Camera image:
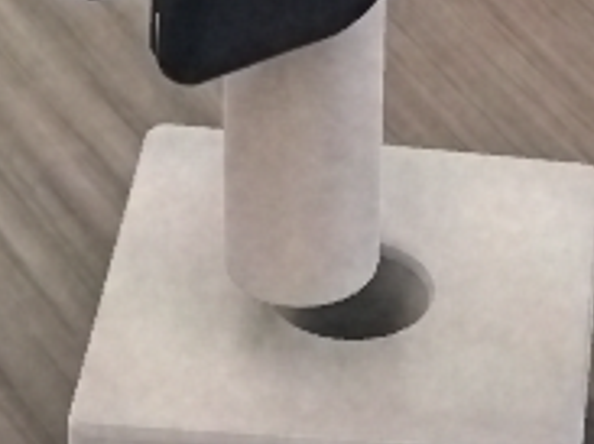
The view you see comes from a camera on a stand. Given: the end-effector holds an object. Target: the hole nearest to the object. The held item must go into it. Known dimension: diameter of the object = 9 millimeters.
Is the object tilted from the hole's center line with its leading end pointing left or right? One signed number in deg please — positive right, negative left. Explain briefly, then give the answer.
Leading end at (301,262)
10 mm back along its center line: (302,122)
If it were straight, that would be at (306,120)
The difference has a component of 3.7 px left
At about 17.67 px/mm, that's 3.7 / 17.67 = 0.2 mm
Its tail end leans asin(0.2 / 10) = 1° that way, so its leading end points right
So: 1
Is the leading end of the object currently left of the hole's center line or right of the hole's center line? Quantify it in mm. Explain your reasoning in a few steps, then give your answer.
Leading end at (301,262), hole at (351,284)
Gap along the axis ≈ 3.5 mm
Pushed straight in, it lands at (299,311)
Its miss has a component of 50.8 px left
Scale that way ≈ 17.05 px/mm
Offset = 50.8 / 17.05 = 3.0 mm
So: 3.0 mm left
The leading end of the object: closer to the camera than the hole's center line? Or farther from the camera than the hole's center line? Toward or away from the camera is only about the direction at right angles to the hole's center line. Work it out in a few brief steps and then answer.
Leading end at (301,262), hole at (351,284)
Gap along the axis ≈ 3.5 mm
Pushed straight in, it lands at (299,311)
Its miss has a component of 27.8 px closer to the camera
Scale that way ≈ 10.3 px/mm
Offset = 27.8 / 10.3 = 2.7 mm
So: Closer
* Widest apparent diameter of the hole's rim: 161 px
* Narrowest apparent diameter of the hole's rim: 96 px
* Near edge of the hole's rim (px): (349,334)
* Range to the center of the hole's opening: 23.8 cm
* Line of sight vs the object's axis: 52°
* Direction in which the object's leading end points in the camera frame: [-0.06, 0.86, 0.50]
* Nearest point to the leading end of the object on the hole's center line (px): (353,236)
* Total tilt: 2°
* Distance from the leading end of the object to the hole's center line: 4.0 mm
